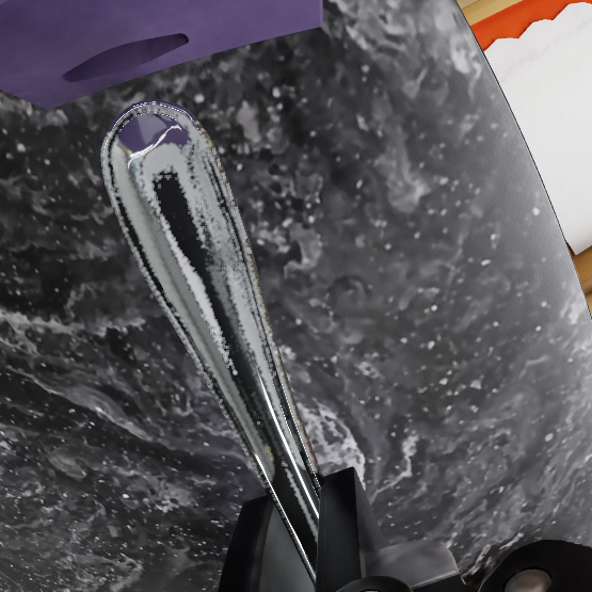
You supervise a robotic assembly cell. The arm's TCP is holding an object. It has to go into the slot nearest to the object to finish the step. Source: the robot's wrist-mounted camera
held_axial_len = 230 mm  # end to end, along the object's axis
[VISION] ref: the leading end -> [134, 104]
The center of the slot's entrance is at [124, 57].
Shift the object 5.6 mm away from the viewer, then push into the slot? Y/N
No. That move goes the wrong way. Tilt the object's back end 8.7° to the left, pivoting on its leading end. Shift the object 5.6 mm toward the viewer. Then guide it straight in.
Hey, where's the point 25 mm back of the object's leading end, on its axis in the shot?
[187, 235]
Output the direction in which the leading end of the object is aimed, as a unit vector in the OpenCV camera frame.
[-0.38, -0.91, -0.16]
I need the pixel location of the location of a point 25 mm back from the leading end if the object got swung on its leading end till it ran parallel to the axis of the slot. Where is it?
[165, 243]
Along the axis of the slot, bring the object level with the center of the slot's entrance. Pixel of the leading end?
[127, 69]
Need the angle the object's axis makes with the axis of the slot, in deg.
8.7
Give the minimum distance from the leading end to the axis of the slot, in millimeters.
5.6
